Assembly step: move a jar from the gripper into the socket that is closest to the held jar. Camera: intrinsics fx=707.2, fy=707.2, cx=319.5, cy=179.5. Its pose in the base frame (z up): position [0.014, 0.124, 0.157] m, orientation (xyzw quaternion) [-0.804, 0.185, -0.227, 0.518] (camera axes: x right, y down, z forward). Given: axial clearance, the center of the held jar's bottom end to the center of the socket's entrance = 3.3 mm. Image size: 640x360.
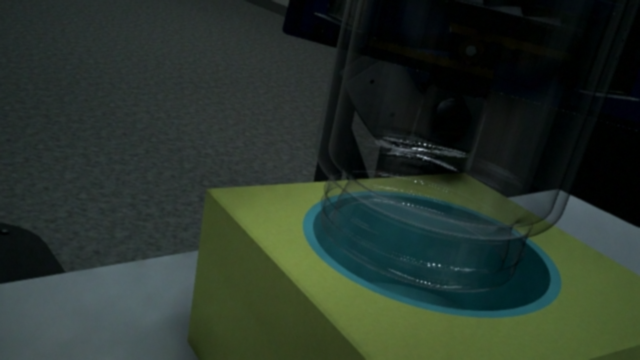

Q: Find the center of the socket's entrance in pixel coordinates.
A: (430, 244)
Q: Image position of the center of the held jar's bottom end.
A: (416, 242)
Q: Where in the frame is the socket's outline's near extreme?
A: (417, 301)
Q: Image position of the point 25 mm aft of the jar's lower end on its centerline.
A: (438, 167)
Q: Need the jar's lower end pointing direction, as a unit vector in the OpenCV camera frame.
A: [-0.22, 0.92, 0.34]
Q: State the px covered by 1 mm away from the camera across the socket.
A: 1.3
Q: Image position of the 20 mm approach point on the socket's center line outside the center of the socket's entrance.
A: (445, 187)
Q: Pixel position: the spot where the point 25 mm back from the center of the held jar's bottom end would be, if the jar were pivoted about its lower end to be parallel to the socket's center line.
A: (434, 167)
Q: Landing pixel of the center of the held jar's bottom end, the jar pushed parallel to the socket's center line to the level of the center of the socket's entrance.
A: (413, 251)
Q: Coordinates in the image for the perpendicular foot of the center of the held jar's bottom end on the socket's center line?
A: (432, 235)
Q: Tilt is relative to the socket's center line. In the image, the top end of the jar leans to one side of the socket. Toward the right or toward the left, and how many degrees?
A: Toward the right, 2°
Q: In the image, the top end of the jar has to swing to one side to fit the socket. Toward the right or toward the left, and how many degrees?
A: Toward the left, 2°
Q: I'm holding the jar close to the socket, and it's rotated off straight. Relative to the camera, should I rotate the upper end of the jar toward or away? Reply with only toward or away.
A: toward
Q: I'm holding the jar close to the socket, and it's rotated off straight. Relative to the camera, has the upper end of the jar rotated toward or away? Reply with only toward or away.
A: away
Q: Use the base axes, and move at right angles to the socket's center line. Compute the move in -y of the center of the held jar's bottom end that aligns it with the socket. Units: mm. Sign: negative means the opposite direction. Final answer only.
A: -2.5
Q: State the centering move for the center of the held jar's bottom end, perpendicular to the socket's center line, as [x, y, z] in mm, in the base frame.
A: [9.1, 2.5, 0.0]
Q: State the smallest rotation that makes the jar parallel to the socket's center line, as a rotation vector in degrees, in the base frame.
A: [0, -3, 0]
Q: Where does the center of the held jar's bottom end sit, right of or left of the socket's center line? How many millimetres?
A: 4.5 mm left
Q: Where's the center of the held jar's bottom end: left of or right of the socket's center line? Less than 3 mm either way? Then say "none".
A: left
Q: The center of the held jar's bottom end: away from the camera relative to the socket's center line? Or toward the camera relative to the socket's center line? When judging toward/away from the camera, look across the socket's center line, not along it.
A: toward
